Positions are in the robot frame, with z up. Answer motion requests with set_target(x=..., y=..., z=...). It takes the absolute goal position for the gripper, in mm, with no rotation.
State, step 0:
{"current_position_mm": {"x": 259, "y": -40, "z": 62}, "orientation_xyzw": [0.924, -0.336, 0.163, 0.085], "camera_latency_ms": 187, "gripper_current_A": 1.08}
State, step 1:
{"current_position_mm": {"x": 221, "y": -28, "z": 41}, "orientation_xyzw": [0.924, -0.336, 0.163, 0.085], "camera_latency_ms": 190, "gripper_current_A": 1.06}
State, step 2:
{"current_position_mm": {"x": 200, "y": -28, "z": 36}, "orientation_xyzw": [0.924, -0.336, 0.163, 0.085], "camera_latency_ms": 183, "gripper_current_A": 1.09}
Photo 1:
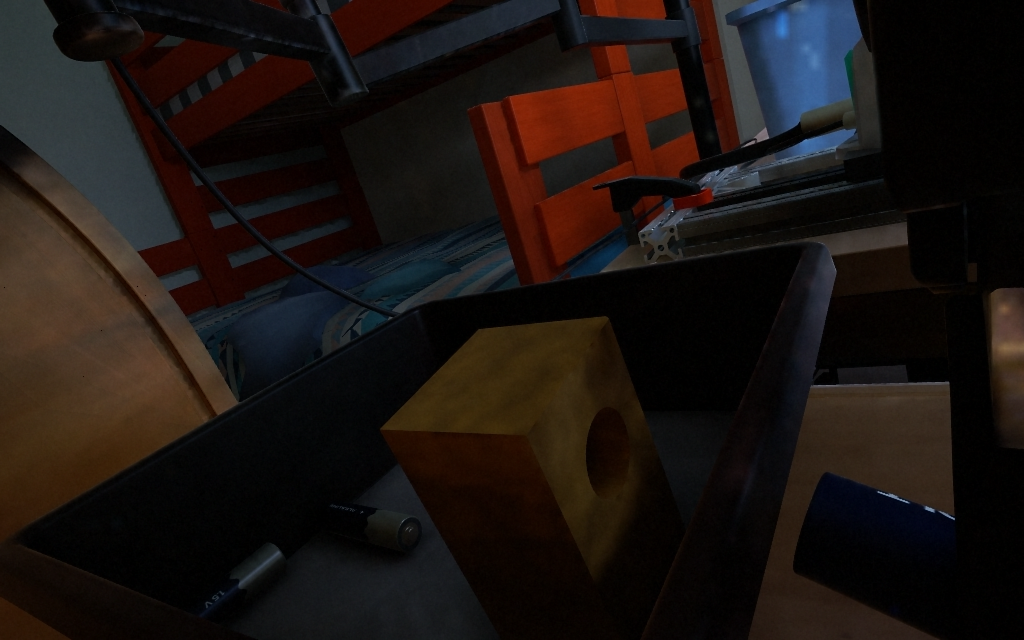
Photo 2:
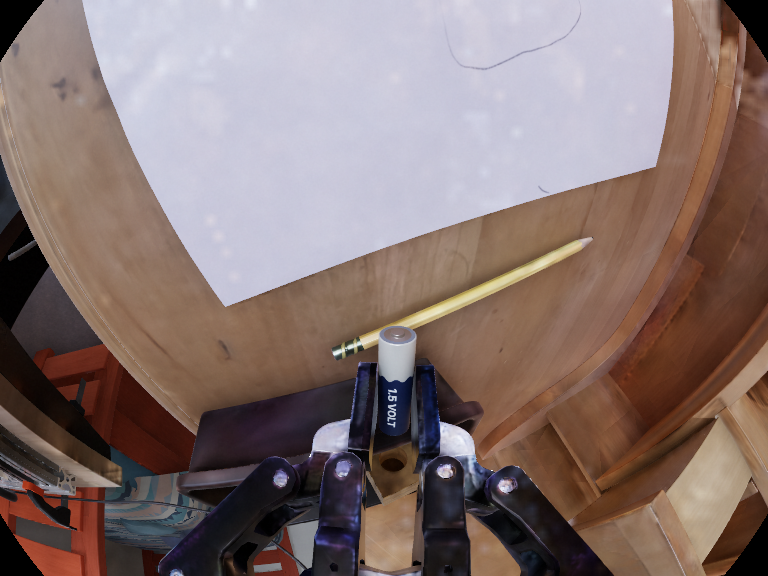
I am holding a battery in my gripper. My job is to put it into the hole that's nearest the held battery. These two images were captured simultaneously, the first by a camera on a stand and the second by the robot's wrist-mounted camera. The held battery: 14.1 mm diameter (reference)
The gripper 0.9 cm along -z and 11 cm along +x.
set_target(x=310, y=-28, z=27)
